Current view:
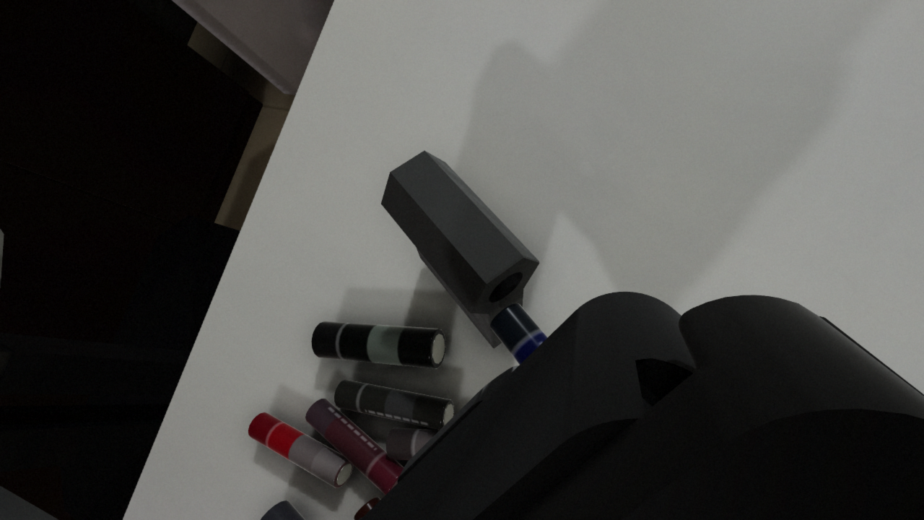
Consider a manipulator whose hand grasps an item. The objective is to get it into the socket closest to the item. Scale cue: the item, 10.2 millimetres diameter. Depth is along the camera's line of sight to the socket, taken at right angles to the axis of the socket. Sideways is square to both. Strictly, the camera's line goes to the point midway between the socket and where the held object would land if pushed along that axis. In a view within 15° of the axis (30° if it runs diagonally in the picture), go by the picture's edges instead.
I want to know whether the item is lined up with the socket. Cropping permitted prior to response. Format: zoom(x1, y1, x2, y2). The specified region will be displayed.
zoom(440, 240, 580, 380)
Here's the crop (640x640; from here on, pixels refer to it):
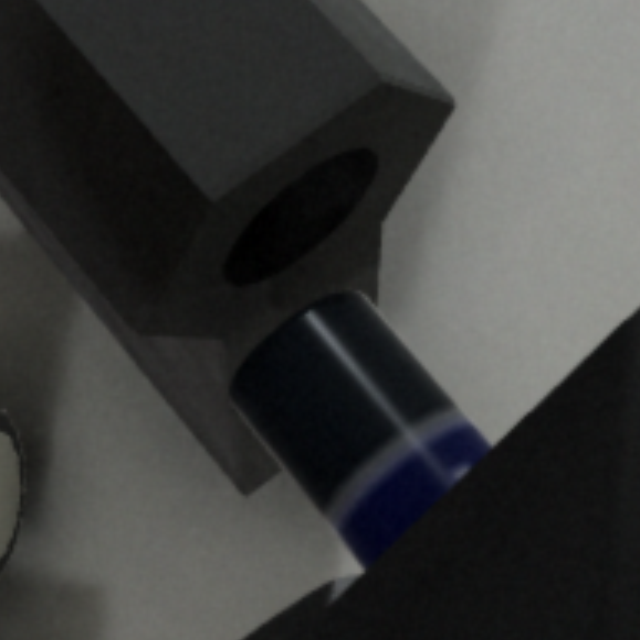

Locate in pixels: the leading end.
[283, 331]

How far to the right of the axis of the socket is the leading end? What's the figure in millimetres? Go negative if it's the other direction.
-5.2

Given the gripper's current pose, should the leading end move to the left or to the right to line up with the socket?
right

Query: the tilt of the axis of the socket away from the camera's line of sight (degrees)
70.8

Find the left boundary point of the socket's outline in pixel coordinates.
[225, 283]

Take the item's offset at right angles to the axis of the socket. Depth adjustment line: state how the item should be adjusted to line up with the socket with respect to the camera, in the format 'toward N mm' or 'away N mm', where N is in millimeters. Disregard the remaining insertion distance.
toward 4.6 mm

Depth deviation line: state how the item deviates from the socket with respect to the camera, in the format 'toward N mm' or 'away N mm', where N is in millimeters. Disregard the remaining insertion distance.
away 4.6 mm

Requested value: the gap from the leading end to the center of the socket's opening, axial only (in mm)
3.1

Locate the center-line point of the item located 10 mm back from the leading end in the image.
[388, 458]

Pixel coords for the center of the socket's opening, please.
[301, 218]

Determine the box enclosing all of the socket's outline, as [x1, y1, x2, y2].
[223, 147, 377, 287]

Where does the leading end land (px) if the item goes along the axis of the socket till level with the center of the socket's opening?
[251, 294]

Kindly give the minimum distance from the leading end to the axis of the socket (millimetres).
7.0
